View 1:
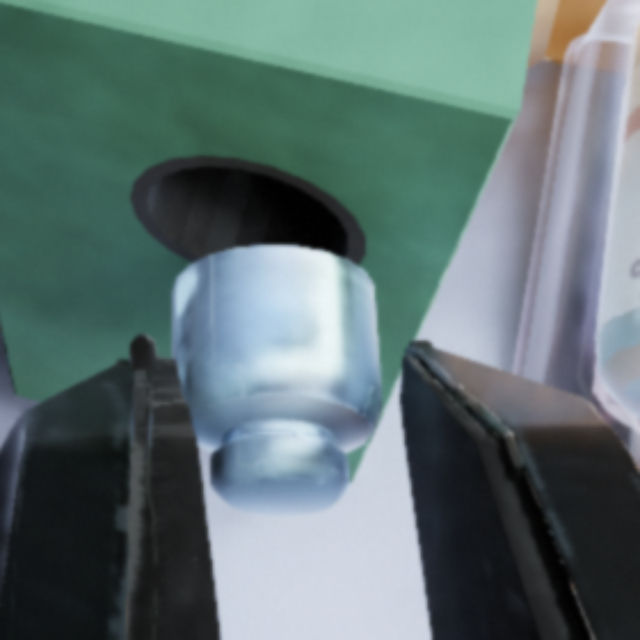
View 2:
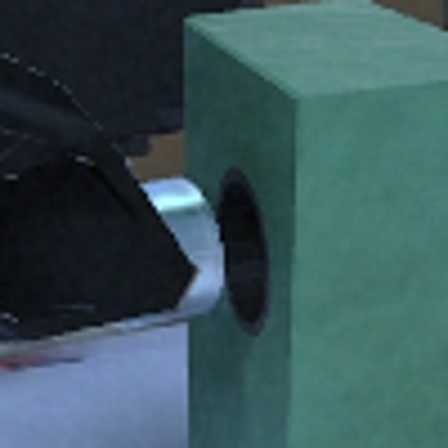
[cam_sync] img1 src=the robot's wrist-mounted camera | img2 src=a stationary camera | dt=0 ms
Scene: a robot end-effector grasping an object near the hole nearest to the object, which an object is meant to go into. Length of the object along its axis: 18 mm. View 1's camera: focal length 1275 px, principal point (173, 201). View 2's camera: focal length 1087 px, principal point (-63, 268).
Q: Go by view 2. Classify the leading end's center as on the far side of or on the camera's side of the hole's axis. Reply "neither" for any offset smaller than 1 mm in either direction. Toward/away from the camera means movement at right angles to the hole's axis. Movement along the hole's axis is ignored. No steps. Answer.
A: camera's side
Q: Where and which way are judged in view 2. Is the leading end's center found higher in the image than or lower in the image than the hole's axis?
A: higher
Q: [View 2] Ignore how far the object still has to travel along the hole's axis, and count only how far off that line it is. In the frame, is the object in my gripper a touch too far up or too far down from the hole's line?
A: up
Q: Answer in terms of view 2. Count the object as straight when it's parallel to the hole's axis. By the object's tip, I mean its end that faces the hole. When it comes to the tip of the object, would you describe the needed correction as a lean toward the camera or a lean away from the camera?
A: Toward
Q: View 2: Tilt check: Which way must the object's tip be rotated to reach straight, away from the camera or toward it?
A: The tip must be rotated 13.7° toward the camera.
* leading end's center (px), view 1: (273, 292)
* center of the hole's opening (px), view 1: (246, 225)
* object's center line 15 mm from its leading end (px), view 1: (279, 457)
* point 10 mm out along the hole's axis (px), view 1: (220, 320)
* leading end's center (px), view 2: (188, 245)
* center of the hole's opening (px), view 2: (241, 252)
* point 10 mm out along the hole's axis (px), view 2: (164, 260)
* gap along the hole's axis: 8 mm
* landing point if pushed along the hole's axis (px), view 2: (251, 237)
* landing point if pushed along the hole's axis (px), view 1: (292, 216)
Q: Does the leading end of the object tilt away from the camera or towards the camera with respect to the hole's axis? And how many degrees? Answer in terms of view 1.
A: away, 2.0°
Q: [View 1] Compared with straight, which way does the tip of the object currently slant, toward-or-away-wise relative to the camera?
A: Away from the camera
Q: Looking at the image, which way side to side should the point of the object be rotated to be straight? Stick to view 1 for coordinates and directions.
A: Right
